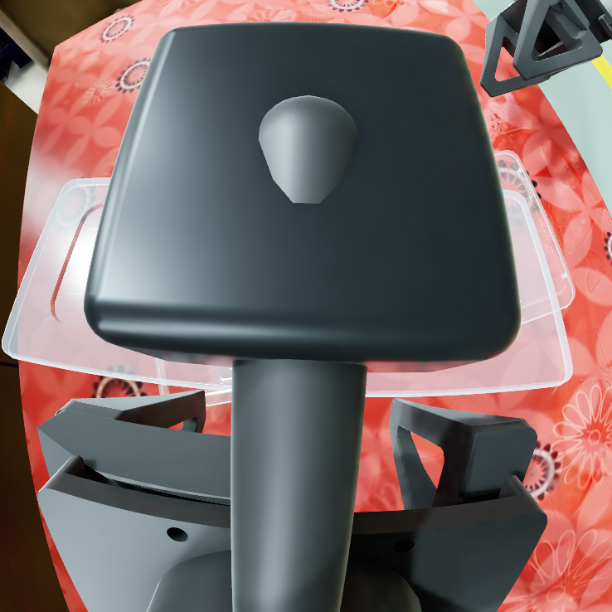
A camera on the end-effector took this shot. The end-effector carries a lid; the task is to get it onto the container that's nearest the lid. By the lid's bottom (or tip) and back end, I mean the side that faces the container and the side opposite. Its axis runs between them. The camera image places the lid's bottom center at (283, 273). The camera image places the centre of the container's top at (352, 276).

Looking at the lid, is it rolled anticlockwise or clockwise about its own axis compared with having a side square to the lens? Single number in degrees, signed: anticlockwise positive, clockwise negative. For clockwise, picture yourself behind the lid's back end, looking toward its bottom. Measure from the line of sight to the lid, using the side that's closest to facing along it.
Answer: -7

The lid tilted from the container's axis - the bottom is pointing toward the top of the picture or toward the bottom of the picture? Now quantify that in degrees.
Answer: Down, 14°

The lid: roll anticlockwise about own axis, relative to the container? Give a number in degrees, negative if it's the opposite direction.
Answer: -14

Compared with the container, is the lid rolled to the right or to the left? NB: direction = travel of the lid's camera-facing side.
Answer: Left
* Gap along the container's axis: 0.053 m
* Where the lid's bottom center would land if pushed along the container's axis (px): (302, 296)

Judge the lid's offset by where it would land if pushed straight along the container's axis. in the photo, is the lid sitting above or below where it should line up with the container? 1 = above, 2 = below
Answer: 2

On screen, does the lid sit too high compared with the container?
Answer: No

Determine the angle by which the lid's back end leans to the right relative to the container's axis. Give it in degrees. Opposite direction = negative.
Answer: 10

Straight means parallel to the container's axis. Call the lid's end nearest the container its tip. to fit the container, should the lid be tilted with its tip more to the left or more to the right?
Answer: right
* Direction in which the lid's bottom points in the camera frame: [0.03, 0.54, 0.84]
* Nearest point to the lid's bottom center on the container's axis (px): (346, 247)
